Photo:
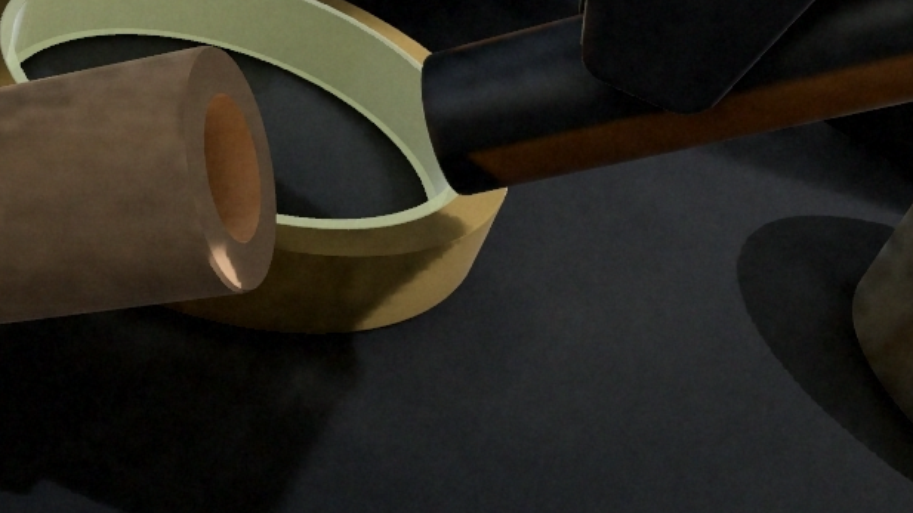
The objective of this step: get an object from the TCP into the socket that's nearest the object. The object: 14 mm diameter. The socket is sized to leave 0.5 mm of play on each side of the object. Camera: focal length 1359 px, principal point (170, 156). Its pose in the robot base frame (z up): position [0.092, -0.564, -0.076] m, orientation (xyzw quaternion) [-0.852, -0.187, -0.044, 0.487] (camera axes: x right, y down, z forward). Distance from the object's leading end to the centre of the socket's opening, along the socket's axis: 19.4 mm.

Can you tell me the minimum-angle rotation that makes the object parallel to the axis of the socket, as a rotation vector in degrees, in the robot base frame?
[-1, 5, 1]
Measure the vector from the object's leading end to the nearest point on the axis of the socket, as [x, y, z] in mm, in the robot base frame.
[-0.6, -3.7, 0.9]
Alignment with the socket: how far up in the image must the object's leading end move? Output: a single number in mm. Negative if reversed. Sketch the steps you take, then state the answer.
Leading end at (432, 128), socket at (233, 167)
Gap along the axis ≈ 19.4 mm
Pushed straight in, it lands at (245, 159)
Its miss has a component of 6.1 px up in the image
Scale that way ≈ 9.93 px/mm
Offset = 6.1 / 9.93 = 0.6 mm
Answer: -0.6
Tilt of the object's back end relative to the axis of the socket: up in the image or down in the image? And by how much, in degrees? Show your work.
Leading end at (432, 128)
30 mm back along its center line: (763, 49)
If it were straight, that would be at (767, 72)
The difference has a component of 22.7 px up in the image
At about 11.42 px/mm, that's 22.7 / 11.42 = 2.0 mm
Its back end leans asin(2.0 / 30) = 4° that way, so its leading end points down in the image
Answer: up, 4°
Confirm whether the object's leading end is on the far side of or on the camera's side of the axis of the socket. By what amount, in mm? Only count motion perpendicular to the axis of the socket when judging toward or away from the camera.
far side, 3.8 mm
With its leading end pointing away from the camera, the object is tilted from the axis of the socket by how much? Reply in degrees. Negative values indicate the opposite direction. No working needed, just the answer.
3
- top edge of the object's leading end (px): (415, 58)
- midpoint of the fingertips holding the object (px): (620, 63)
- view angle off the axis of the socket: 70°
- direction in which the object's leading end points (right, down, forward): [-0.87, 0.22, 0.43]
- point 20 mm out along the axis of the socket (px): (431, 135)
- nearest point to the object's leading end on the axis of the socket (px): (425, 136)
